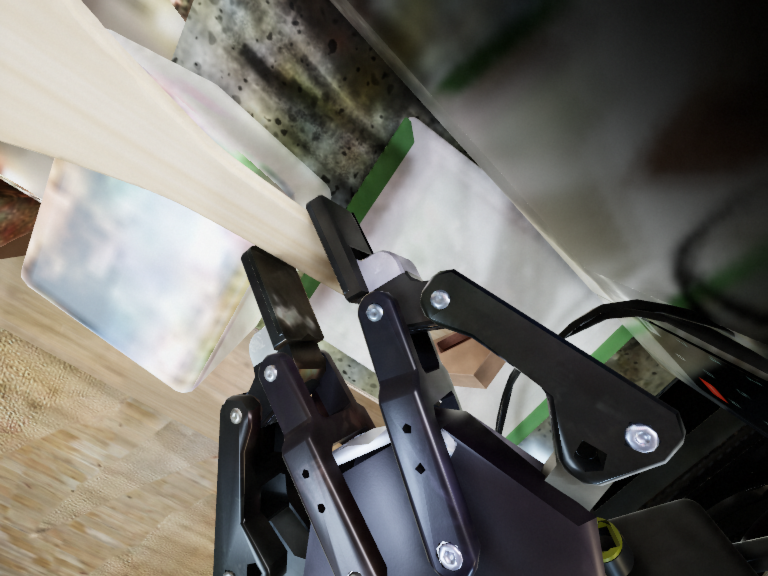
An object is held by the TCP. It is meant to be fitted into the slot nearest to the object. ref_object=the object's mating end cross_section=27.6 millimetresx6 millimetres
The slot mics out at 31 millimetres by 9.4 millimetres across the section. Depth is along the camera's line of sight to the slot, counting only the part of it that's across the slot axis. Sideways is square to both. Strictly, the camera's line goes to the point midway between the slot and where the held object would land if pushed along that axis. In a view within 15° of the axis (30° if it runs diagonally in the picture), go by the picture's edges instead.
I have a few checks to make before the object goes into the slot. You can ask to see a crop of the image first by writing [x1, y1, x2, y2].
[390, 290, 490, 390]
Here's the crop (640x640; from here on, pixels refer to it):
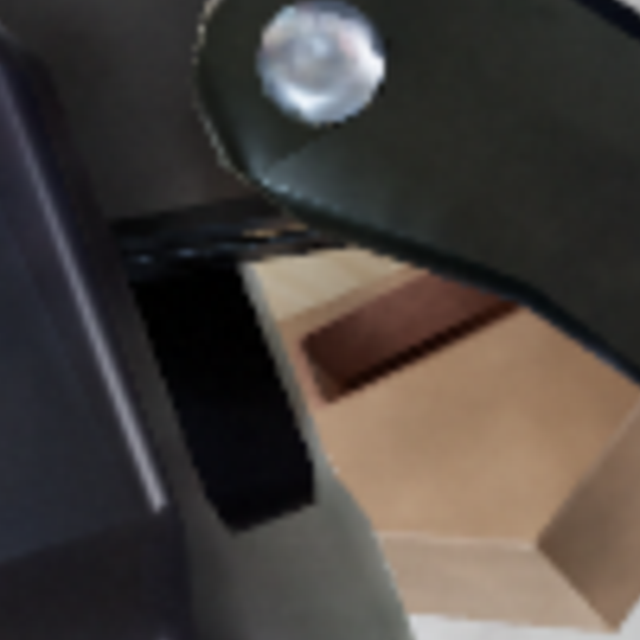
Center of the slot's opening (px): [433, 311]
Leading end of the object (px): [351, 265]
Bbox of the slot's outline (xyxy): [298, 214, 576, 407]
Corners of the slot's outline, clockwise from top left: [298, 339], [543, 214], [576, 281], [323, 407]
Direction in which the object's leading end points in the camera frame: [0.51, 0.34, 0.79]
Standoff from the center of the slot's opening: 9 mm
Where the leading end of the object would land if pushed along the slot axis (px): [384, 303]
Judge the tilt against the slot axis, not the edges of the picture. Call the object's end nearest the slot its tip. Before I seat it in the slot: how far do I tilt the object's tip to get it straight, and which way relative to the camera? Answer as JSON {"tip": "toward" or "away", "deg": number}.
{"tip": "toward", "deg": 12}
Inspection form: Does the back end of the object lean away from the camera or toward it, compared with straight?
The back end leans 12° toward the camera.
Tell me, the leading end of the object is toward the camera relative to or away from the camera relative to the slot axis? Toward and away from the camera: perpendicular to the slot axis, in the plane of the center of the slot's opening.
Away
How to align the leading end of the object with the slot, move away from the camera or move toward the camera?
Toward
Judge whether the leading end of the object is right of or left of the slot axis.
Left
